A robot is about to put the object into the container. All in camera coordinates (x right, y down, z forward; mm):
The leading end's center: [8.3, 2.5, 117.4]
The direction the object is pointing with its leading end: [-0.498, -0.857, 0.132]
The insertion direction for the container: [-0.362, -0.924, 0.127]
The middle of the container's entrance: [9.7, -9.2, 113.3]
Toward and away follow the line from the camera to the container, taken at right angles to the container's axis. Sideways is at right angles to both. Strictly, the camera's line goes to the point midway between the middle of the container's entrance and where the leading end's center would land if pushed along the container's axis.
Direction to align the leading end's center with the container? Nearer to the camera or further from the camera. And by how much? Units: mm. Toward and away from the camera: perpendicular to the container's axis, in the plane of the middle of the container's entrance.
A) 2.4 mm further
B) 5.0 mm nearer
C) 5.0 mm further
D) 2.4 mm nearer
B
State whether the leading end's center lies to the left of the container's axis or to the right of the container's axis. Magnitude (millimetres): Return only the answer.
6.0 mm left
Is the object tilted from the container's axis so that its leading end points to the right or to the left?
left
